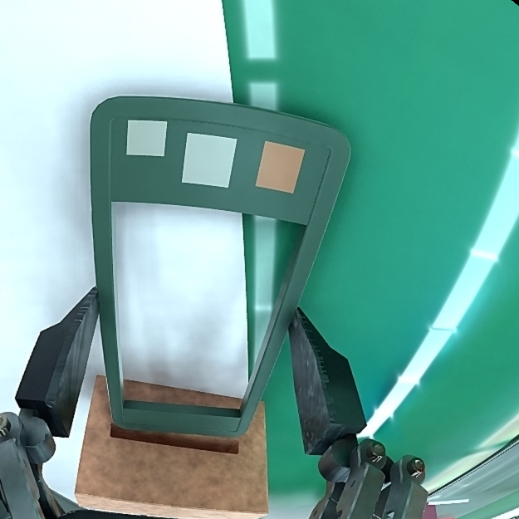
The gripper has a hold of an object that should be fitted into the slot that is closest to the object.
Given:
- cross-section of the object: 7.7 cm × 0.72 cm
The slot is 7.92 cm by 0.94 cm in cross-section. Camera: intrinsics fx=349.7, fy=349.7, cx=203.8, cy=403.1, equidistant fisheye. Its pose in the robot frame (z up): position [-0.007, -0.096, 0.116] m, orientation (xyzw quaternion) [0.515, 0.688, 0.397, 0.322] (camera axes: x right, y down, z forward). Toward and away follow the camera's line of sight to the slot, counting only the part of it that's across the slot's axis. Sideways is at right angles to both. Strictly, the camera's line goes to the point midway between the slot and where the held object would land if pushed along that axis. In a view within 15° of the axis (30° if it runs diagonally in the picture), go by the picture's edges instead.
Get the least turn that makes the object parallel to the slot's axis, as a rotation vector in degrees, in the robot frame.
[0, 9, -8]
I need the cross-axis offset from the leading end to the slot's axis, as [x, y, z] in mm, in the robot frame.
[0.0, -0.6, 3.7]
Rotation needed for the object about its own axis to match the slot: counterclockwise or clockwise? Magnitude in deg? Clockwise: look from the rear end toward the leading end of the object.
0 degrees
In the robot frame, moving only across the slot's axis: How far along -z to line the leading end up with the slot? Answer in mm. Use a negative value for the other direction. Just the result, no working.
-4
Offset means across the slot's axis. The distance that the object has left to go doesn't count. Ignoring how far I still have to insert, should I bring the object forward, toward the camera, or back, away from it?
I should bring it forward.
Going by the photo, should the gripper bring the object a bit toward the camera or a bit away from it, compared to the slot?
A bit toward the camera, 4 mm.
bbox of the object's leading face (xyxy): [119, 419, 238, 438]
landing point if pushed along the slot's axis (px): (177, 433)
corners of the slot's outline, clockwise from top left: (110, 422), (238, 440), (238, 454), (108, 436)
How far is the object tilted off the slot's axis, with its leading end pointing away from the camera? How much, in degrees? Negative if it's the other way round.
-5
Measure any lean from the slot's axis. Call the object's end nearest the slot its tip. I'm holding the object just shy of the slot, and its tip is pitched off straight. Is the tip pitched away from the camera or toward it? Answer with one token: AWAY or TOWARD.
TOWARD
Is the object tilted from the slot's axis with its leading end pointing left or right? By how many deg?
11 degrees right
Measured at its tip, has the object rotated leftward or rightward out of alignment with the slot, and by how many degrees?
Rightward, 11°
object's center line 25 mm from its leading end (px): (182, 403)
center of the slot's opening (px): (176, 439)
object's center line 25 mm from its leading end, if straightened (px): (189, 410)
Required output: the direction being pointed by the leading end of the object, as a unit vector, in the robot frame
[0.98, 0.14, 0.15]
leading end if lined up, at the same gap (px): (178, 434)
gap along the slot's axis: 7 mm
